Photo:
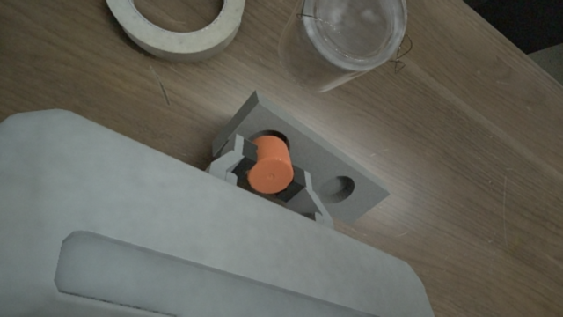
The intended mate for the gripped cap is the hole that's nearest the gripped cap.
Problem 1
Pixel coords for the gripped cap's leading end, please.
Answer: (267, 153)
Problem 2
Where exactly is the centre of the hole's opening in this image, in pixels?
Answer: (266, 149)
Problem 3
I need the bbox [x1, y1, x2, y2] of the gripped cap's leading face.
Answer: [246, 135, 287, 169]
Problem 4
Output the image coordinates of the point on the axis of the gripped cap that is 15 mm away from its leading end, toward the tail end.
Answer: (269, 167)
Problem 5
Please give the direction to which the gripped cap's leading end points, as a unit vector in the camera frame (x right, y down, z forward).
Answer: [-0.13, -0.57, 0.81]
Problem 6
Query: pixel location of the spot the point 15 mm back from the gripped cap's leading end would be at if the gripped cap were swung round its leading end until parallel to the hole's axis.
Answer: (271, 168)
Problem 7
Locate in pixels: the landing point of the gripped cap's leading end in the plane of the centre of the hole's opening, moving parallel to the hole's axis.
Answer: (266, 149)
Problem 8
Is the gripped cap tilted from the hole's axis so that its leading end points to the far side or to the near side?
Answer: far side
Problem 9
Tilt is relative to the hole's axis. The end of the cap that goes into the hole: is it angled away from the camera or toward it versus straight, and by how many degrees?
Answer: Away from the camera, 5°
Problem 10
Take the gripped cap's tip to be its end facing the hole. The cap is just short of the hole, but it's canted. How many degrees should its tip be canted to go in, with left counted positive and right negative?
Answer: +3°
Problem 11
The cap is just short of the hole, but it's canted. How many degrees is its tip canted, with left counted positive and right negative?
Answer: -3°
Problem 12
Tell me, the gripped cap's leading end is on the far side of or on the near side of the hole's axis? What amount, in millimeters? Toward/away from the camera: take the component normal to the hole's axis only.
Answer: 0.2 mm to the near side
